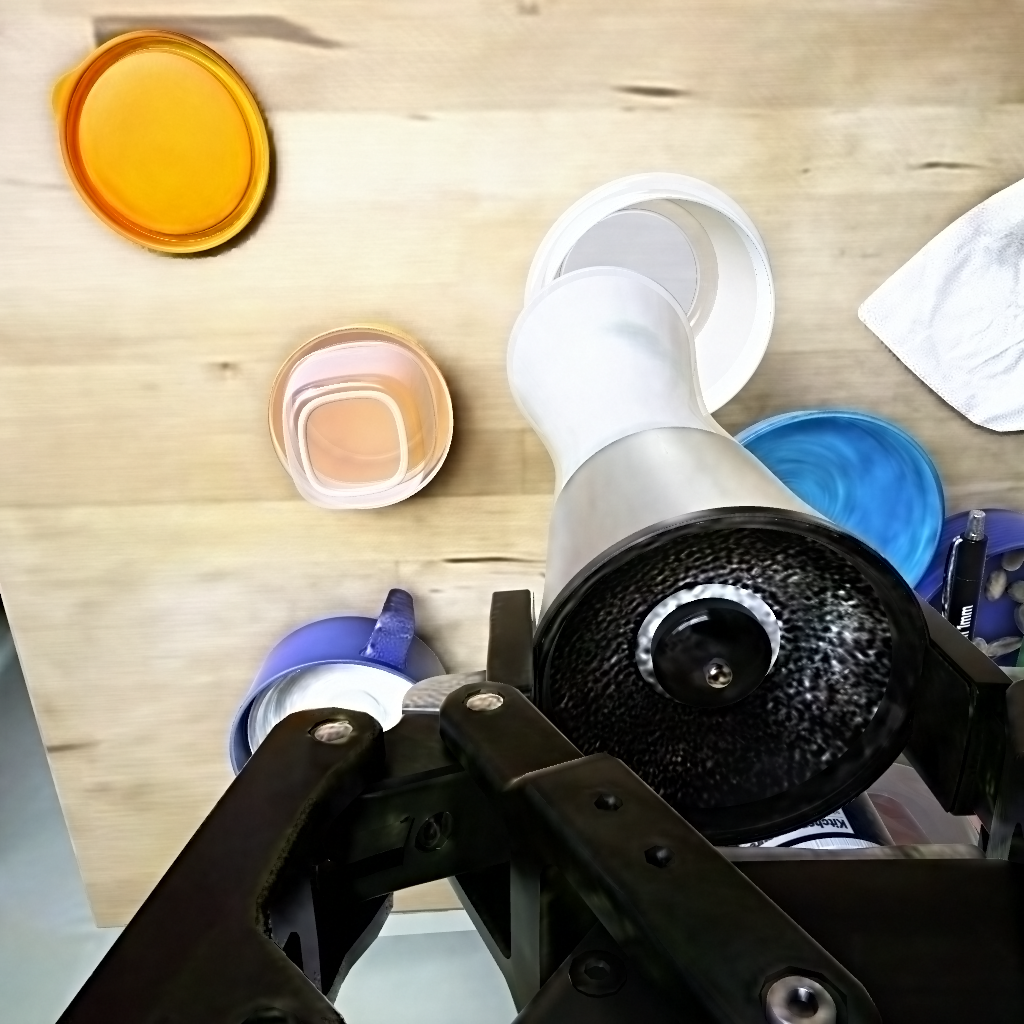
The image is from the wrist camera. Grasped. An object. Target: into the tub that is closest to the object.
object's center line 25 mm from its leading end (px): [608, 384]
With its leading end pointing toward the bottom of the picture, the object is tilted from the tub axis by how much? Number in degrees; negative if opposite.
-1
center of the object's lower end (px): [600, 361]
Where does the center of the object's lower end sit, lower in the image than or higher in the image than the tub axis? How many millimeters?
6 mm lower
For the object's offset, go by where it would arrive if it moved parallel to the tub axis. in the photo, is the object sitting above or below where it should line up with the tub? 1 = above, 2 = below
2
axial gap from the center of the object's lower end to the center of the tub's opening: 34 mm
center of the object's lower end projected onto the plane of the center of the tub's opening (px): [587, 335]
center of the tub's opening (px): [659, 319]
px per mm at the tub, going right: 2.7
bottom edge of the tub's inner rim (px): [652, 427]
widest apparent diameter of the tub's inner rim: 235 px
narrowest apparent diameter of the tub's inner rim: 216 px
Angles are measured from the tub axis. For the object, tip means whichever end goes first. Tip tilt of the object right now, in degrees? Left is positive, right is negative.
-2°
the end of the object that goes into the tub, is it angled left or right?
right
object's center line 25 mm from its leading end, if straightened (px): [611, 383]
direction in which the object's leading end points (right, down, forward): [-0.02, -0.43, 0.90]
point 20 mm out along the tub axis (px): [671, 332]
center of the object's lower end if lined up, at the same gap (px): [680, 343]
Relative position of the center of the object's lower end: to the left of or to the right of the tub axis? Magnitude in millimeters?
26 mm left
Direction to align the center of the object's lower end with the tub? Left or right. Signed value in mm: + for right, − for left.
26
